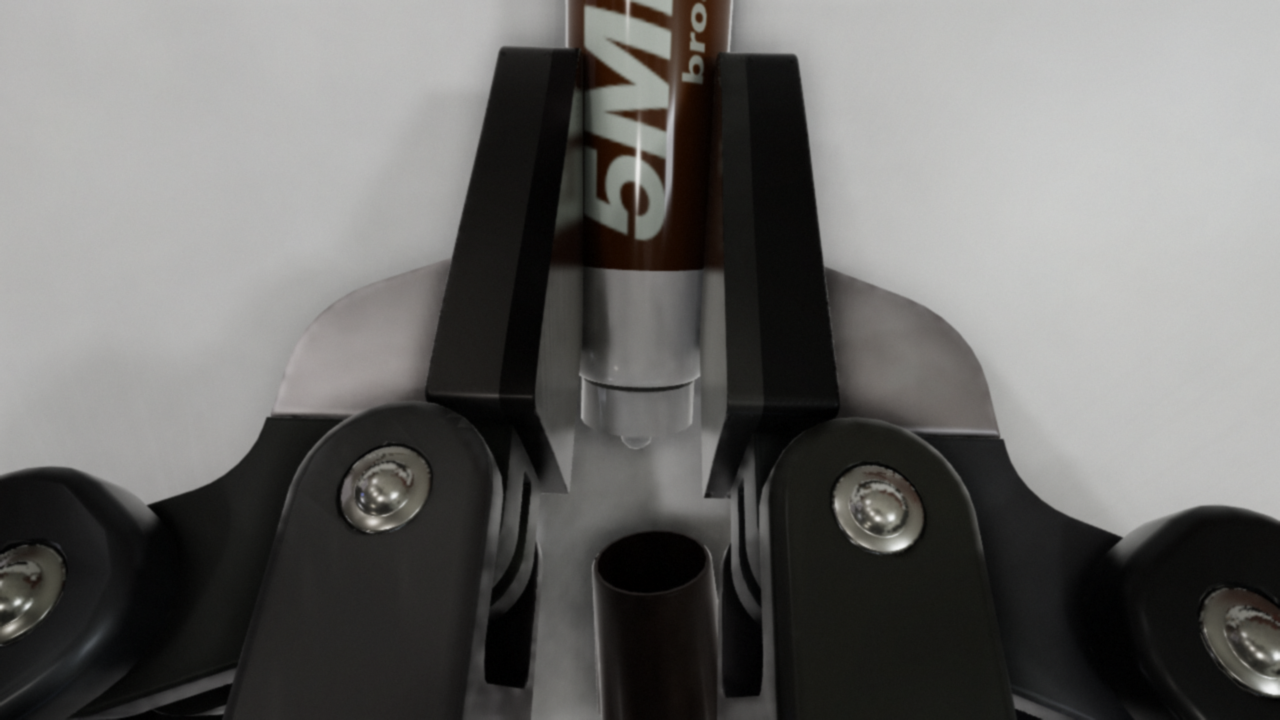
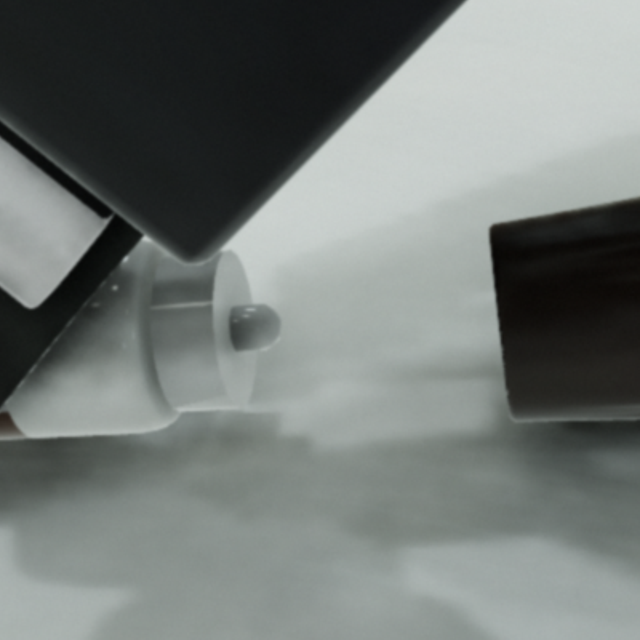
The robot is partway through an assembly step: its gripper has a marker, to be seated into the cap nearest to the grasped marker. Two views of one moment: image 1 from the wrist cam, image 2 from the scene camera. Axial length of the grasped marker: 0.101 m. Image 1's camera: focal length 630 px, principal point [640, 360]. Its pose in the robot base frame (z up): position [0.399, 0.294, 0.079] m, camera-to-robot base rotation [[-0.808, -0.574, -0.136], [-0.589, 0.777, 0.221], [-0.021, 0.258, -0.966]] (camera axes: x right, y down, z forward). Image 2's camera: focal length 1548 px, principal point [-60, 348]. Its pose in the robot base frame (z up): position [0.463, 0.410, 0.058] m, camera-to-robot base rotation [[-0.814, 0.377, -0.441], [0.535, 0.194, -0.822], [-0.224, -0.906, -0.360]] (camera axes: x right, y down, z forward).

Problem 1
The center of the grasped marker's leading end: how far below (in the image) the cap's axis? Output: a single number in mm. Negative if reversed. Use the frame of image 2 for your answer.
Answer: -2
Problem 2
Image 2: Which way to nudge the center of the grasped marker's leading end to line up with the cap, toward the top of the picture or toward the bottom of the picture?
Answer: down
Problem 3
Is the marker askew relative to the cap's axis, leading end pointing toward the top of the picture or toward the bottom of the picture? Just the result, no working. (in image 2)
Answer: down
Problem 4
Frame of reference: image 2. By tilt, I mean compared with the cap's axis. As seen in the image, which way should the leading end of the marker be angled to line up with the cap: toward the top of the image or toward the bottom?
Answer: top
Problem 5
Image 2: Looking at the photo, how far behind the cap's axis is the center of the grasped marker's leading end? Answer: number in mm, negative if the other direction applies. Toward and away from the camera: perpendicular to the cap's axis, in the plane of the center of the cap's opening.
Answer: -1
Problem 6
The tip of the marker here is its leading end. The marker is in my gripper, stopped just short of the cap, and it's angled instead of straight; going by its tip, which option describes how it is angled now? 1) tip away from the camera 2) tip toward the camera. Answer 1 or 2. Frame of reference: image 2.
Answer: 2
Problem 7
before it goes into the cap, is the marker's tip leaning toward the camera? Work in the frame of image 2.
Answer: yes
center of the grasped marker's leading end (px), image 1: [636, 447]
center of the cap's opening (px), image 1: [651, 559]
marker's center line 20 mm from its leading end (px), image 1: [640, 284]
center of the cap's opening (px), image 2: [499, 323]
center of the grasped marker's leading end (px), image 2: [281, 325]
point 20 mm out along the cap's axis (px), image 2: [249, 349]
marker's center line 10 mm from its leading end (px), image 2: [165, 333]
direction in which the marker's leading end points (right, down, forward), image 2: [0.90, -0.07, -0.43]
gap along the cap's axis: 17 mm
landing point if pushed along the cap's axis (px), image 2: [497, 301]
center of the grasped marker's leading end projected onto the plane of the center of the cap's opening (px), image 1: [647, 569]
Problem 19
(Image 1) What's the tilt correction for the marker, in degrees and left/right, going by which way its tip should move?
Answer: 7° right
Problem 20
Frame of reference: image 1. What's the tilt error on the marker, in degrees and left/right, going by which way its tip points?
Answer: 7° left
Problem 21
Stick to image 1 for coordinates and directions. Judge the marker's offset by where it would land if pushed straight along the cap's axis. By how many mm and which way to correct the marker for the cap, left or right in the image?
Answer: 1 mm right
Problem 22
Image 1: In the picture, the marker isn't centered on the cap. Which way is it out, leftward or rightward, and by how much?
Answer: Leftward, 1 mm
